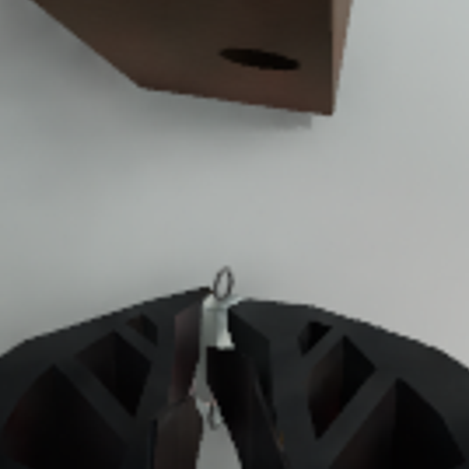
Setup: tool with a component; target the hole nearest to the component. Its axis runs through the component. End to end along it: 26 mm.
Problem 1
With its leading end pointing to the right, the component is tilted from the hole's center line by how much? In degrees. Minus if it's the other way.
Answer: -7
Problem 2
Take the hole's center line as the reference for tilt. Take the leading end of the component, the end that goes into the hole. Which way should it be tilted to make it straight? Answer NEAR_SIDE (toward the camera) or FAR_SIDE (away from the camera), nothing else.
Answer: FAR_SIDE
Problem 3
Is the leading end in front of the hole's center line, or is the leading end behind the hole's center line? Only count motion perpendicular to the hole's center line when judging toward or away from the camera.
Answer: Behind
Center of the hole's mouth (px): [259, 59]
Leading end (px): [224, 265]
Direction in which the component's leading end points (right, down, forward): [0.04, -0.99, -0.16]
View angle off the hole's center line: 78°
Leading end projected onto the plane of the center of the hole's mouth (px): [257, 70]
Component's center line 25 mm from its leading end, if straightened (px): [195, 432]
